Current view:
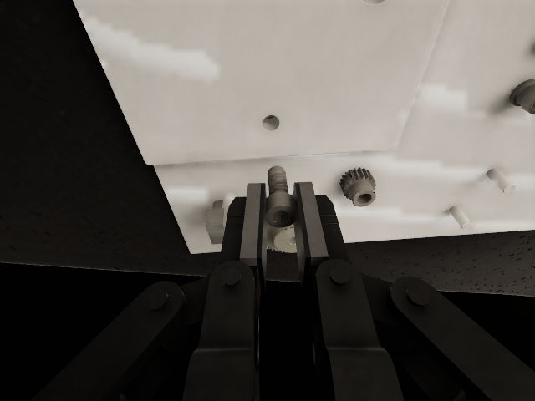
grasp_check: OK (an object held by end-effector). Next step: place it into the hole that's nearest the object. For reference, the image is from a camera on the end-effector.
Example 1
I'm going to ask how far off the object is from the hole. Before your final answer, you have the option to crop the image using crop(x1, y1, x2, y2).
crop(180, 100, 340, 260)
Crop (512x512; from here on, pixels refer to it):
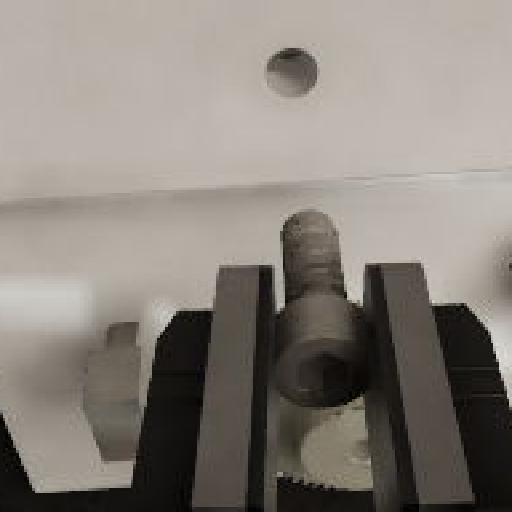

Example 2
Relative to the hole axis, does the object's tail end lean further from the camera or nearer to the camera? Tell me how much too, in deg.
1° nearer

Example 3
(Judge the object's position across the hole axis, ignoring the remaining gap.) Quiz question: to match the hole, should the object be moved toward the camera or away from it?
Toward it
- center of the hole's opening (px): (291, 74)
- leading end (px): (308, 233)
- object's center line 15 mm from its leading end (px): (316, 302)
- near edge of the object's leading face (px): (305, 210)
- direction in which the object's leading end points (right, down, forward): [-0.04, -0.69, 0.73]
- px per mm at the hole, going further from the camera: 5.4
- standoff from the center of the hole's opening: 34.5 mm
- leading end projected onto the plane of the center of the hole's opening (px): (292, 109)
